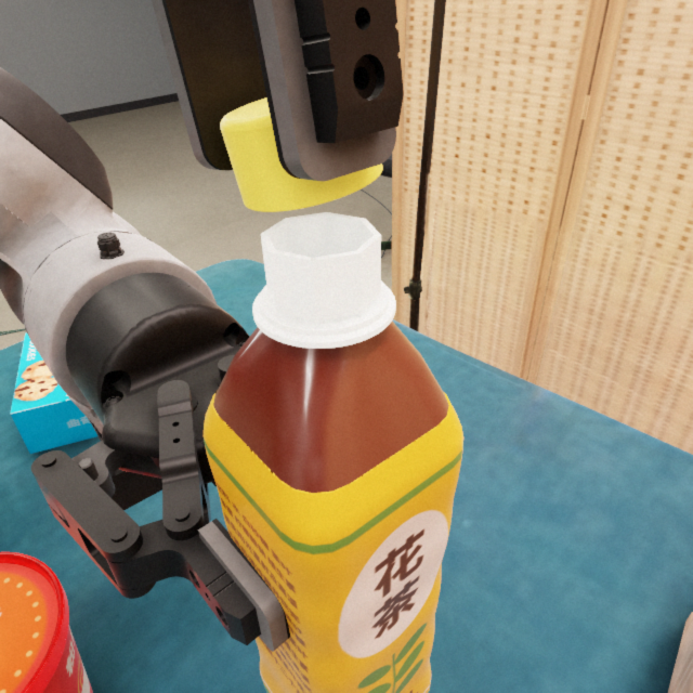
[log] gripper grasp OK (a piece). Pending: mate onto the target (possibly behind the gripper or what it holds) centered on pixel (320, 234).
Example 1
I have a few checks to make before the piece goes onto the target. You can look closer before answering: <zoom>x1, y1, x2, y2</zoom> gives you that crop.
<zoom>170, 70, 430, 330</zoom>
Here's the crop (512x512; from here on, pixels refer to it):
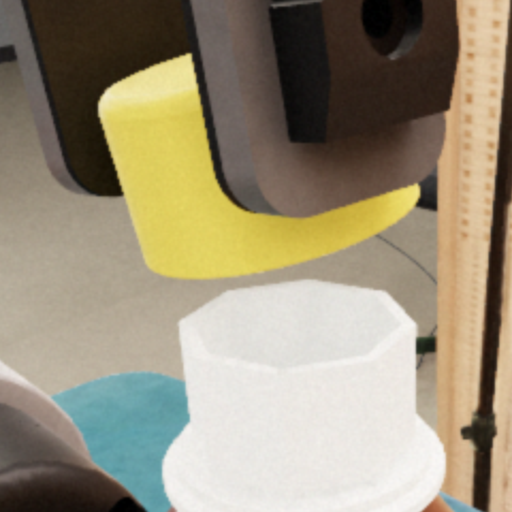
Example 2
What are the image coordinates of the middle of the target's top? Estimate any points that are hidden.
[296, 322]
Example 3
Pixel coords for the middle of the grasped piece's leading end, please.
[281, 224]
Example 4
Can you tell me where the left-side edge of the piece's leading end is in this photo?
[146, 257]
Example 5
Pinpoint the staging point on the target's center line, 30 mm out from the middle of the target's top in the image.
[279, 15]
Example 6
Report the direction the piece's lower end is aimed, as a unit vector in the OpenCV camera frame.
[0.22, 0.82, 0.53]
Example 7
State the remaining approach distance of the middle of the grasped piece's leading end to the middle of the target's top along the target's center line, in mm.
7.9 mm
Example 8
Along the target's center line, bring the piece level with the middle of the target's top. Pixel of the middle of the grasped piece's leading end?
[285, 292]
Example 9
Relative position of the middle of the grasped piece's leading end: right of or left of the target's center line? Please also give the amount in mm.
left, 1.0 mm
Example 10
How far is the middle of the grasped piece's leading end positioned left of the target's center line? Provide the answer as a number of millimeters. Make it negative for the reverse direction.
1.0
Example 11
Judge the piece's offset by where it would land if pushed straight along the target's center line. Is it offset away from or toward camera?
Away
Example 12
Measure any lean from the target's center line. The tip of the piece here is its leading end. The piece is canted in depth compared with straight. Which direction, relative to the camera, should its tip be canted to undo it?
Away from the camera
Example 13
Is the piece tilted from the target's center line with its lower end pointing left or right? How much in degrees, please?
right, 11 degrees
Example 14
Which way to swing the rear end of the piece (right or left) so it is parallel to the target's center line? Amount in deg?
right, 11 degrees
